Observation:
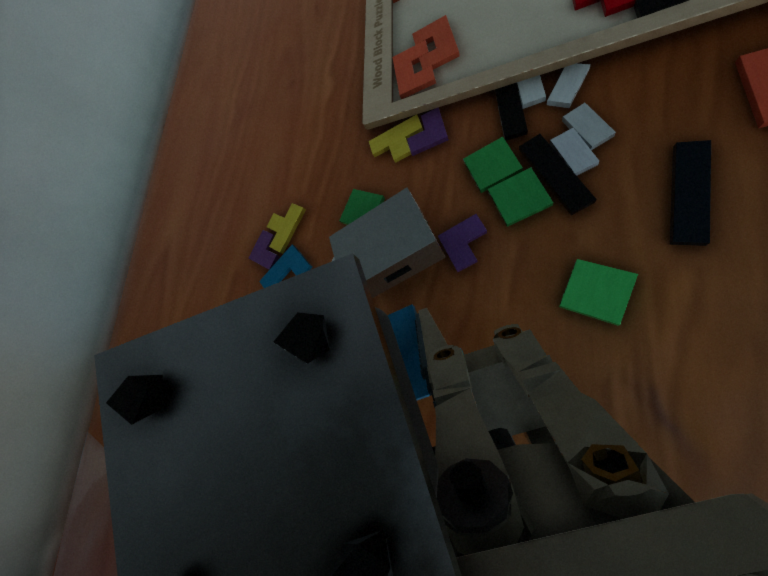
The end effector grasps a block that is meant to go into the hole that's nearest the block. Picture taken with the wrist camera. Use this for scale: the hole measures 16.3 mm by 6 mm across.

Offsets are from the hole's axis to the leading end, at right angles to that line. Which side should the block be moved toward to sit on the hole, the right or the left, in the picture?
right
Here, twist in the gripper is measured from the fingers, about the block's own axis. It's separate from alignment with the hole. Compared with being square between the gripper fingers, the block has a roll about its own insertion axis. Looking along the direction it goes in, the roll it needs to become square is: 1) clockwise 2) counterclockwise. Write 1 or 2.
1
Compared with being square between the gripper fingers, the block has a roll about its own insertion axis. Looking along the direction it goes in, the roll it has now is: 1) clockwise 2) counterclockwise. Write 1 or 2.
2
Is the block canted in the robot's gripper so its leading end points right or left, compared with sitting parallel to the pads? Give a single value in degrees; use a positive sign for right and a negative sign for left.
0
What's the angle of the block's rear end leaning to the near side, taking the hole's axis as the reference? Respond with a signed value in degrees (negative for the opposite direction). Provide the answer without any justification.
-3
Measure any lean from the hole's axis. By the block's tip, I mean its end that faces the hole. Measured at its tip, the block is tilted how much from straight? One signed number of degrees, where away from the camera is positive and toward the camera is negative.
-3°
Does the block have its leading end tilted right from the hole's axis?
Yes
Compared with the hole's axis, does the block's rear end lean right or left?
Left
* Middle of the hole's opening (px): (397,274)
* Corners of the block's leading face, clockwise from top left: (387,315), (411,304), (414,306), (390,317)
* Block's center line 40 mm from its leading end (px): (423,385)
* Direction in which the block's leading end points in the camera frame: [-0.23, -0.83, 0.51]
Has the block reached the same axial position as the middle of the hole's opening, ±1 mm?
No
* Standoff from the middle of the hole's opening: 23 mm
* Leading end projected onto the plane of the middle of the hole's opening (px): (388,277)
